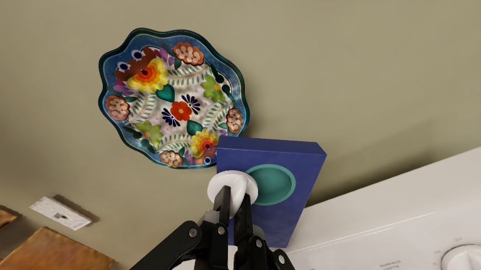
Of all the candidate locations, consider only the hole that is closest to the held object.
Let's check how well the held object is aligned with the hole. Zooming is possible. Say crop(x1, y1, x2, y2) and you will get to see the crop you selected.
crop(150, 40, 380, 270)
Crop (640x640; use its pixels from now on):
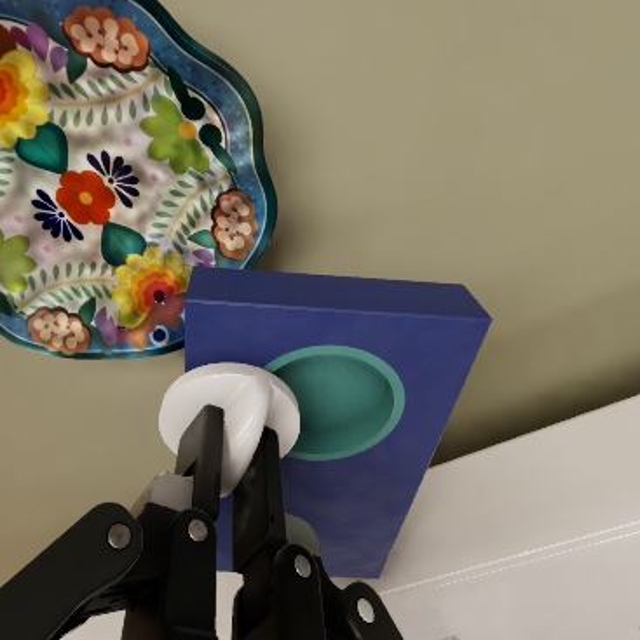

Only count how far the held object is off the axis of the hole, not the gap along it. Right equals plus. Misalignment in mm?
-34.3 mm

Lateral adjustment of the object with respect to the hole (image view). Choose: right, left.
Right

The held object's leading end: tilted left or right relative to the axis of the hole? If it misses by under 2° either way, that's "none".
none
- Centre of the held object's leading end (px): (230, 415)
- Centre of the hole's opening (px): (323, 408)
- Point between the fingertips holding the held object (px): (230, 435)
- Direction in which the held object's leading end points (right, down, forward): [0.00, -0.47, 0.89]
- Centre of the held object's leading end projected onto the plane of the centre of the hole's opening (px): (230, 411)
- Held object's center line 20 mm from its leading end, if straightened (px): (226, 464)
